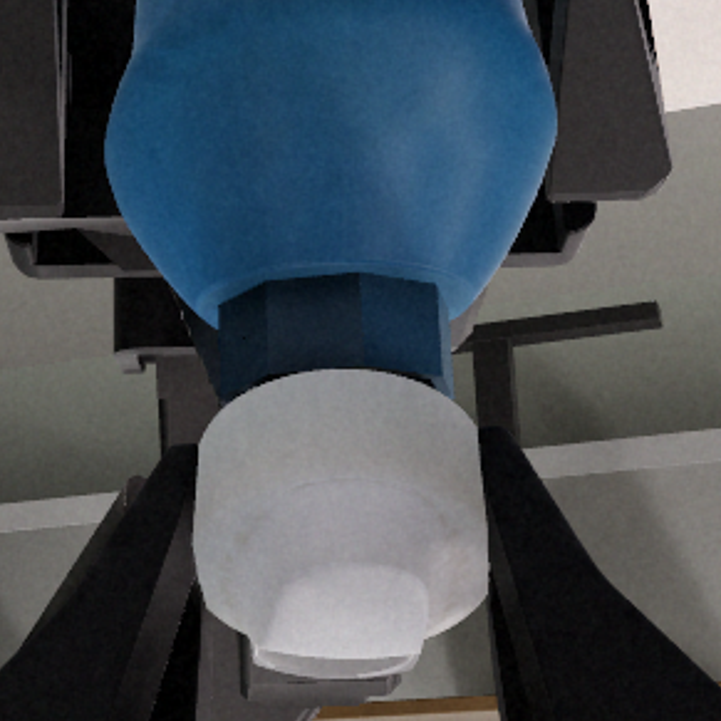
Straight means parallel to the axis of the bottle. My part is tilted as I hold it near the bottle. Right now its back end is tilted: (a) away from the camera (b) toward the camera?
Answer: b
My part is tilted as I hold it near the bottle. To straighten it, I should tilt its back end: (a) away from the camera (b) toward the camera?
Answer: a
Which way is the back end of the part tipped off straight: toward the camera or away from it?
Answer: The back end is tipped toward the camera.
